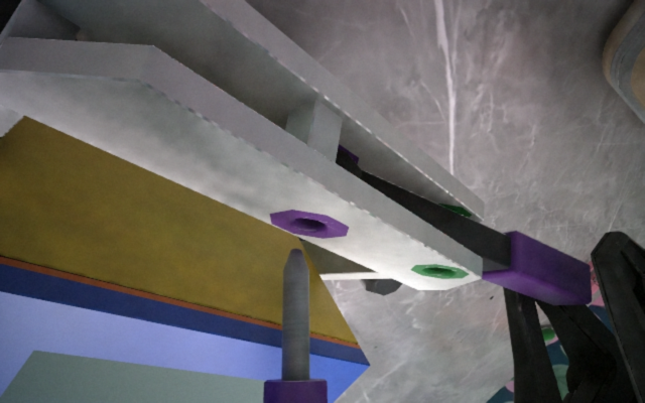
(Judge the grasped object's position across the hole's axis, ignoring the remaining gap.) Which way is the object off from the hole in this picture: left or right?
left
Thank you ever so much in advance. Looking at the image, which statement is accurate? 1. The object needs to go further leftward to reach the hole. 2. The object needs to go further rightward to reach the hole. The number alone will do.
2
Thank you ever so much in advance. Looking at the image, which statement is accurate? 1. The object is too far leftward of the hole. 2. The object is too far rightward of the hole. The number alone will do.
1
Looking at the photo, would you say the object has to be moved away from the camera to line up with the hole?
No
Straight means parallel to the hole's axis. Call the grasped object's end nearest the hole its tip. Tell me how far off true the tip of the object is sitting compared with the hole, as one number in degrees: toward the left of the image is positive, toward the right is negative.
10°
